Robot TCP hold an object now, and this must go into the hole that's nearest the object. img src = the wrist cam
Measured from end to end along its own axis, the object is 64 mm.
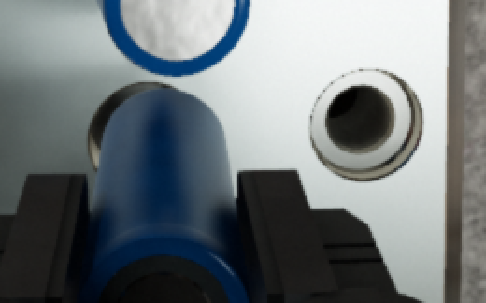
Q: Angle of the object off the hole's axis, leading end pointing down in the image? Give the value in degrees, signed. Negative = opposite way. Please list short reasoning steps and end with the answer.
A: Leading end at (164,146)
50 mm back along its center line: (163,270)
If it were straight, that would be at (213,259)
The difference has a component of 10.7 px down in the image
At about 8.56 px/mm, that's 10.7 / 8.56 = 1.2 mm
Its back end leans asin(1.2 / 50) = 1° that way, so its leading end points up in the image
Answer: -1

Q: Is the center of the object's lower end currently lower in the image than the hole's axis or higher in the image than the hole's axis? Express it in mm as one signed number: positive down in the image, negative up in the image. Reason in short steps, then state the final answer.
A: Leading end at (164,146), hole at (147,141)
Gap along the axis ≈ 18.9 mm
Pushed straight in, it lands at (151,117)
Its miss has a component of 23.7 px up in the image
Scale that way ≈ 6.1 px/mm
Offset = 23.7 / 6.1 = 3.9 mm
Answer: -3.9

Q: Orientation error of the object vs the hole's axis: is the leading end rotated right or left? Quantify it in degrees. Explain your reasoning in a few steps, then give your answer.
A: Leading end at (164,146)
50 mm back along its center line: (163,270)
If it were straight, that would be at (213,259)
The difference has a component of 49.2 px left
At about 8.95 px/mm, that's 49.2 / 8.95 = 5.5 mm
Its back end leans asin(5.5 / 50) = 6° that way, so its leading end points right
Answer: right, 6 deg

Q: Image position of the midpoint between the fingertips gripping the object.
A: (163,273)

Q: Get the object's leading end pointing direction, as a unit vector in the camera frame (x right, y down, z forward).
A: [0.02, -0.25, 0.97]

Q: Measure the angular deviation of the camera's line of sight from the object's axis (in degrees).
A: 16 deg

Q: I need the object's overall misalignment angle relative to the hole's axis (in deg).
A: 6 deg
